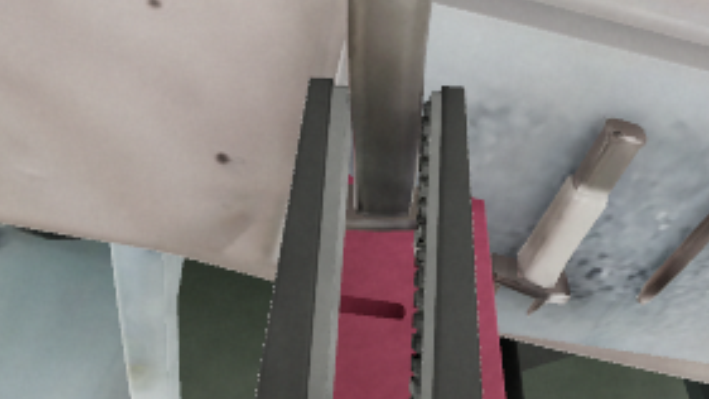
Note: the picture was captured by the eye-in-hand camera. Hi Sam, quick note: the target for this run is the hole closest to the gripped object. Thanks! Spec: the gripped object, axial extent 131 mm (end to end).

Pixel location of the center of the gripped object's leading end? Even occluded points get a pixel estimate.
x=377, y=255
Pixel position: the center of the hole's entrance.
x=365, y=307
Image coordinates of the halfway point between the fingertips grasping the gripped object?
x=386, y=114
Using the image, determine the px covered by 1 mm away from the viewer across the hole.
2.4
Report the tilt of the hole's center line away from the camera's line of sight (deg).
33°
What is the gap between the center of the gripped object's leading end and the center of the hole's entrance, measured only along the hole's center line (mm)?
43.9 mm
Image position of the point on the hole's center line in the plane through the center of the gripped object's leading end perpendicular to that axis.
x=394, y=234
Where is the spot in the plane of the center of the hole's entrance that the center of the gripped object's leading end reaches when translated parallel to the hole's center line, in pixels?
x=349, y=328
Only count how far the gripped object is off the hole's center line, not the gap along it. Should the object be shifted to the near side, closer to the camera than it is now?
No
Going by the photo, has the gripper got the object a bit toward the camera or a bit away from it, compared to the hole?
A bit toward the camera, 10.4 mm.
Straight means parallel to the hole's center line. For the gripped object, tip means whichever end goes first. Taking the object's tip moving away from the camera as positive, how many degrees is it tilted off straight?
14°
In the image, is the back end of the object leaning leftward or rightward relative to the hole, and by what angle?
Leftward, 8°
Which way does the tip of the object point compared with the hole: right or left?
Right
